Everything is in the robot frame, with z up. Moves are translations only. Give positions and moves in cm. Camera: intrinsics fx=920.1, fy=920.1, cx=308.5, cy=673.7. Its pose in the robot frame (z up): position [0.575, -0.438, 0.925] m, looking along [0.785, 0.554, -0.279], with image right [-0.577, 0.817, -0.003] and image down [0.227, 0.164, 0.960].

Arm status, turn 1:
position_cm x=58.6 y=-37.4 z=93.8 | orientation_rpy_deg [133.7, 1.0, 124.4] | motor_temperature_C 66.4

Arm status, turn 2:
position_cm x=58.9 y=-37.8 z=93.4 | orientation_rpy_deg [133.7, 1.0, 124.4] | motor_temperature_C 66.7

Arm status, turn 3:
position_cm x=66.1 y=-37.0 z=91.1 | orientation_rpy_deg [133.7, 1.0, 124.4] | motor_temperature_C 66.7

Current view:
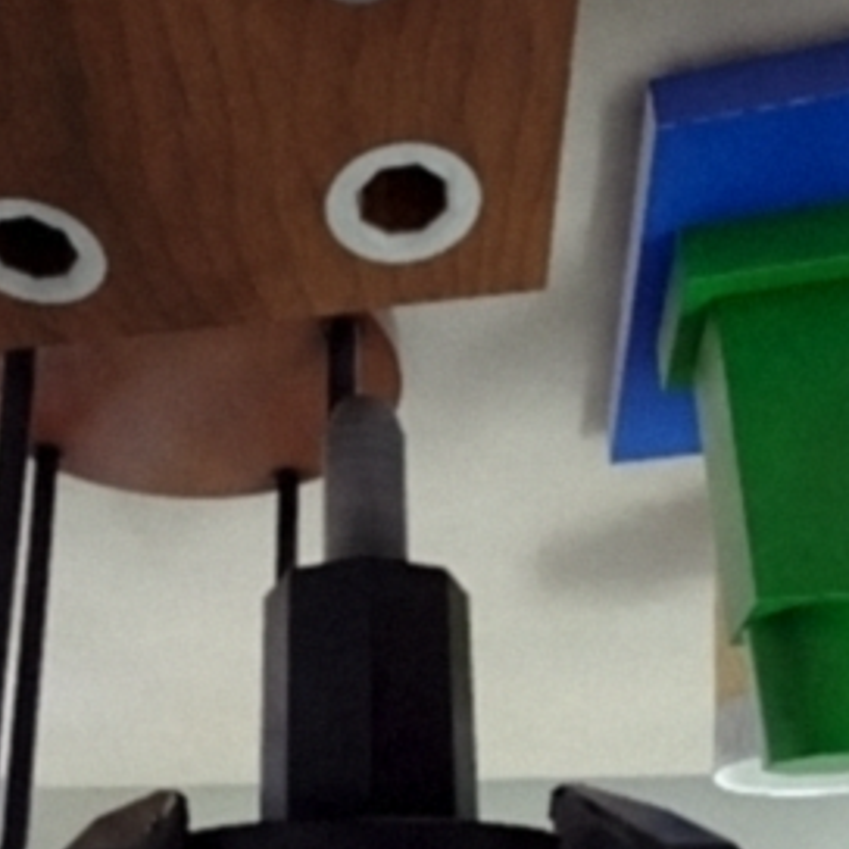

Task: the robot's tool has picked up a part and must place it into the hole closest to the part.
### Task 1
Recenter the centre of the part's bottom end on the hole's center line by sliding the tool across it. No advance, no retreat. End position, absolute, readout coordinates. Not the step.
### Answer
x=65.8 y=-36.6 z=91.1
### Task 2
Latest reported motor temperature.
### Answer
66.7 C
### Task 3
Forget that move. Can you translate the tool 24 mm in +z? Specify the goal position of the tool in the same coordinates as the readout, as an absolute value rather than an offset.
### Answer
x=66.1 y=-37.0 z=93.5
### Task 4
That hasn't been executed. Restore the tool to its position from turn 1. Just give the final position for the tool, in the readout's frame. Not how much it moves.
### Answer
x=58.6 y=-37.4 z=93.8
